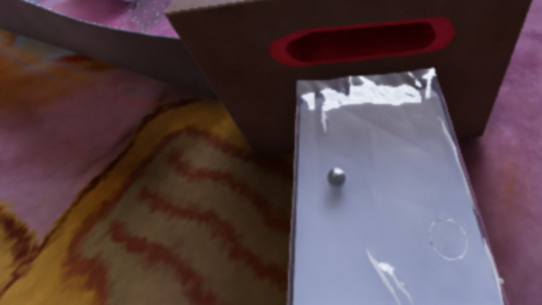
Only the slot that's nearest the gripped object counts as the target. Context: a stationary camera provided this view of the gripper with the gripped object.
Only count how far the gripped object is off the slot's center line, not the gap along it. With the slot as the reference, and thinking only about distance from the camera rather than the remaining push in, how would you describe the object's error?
Further from the camera than the target
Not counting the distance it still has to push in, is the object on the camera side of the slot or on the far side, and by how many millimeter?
On the far side, 7 mm.
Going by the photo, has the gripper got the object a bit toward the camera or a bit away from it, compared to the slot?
A bit away from the camera, 7 mm.
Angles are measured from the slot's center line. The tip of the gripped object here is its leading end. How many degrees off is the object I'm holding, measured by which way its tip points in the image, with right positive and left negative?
2°
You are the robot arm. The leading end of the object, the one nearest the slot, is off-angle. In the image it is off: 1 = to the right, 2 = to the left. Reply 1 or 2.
1
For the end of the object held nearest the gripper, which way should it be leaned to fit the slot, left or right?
right
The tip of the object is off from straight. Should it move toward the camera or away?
away
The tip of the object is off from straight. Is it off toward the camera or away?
toward
